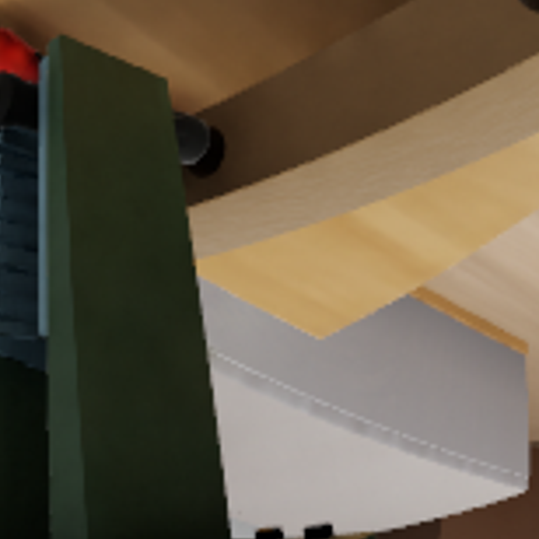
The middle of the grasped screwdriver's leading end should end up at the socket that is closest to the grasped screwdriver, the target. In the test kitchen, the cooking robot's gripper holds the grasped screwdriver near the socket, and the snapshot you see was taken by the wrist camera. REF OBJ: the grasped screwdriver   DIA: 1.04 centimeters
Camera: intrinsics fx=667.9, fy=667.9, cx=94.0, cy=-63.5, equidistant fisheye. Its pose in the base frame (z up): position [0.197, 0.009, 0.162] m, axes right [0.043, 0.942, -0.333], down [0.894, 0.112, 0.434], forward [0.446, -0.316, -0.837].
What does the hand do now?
Tilt the grasped screwdriver's back end 5° up in the image and 3° away from the camera, pivoting on its leading end. Move the grasped screwdriver 1.7 mm down in the image. Then slide it straight in.
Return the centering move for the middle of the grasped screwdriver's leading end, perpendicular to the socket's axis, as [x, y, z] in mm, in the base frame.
[1.0, 0.1, 1.4]
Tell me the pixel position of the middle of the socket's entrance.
x=205, y=152
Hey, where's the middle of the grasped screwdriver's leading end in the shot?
x=195, y=140
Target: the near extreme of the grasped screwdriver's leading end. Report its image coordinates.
x=212, y=145
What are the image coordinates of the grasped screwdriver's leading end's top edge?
x=201, y=118
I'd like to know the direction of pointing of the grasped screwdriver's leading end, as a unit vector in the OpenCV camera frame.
[0.77, 0.33, 0.55]
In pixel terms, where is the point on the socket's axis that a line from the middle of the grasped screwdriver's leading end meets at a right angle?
x=194, y=148
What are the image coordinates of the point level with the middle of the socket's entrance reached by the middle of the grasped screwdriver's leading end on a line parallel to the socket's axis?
x=206, y=144
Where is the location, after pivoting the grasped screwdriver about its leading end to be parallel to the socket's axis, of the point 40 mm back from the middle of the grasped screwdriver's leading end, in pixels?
x=35, y=84
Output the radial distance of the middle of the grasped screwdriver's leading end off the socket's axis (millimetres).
1.8 mm
